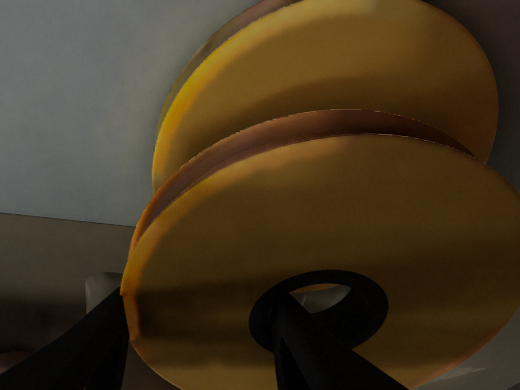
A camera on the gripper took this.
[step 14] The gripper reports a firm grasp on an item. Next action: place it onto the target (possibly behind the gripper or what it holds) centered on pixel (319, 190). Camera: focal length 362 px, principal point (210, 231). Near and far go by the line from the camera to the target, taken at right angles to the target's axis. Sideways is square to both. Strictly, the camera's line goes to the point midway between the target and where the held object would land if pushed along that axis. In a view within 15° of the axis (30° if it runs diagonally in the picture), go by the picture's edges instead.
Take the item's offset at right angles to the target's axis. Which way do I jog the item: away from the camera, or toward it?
toward
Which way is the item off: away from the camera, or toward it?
away
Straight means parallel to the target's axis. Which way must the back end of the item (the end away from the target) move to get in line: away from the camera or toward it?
Away from the camera
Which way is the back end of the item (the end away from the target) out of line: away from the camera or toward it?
Toward it
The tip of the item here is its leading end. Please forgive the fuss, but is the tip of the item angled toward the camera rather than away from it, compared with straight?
No
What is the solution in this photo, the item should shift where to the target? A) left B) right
B
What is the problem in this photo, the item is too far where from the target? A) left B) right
A
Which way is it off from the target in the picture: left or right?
Left
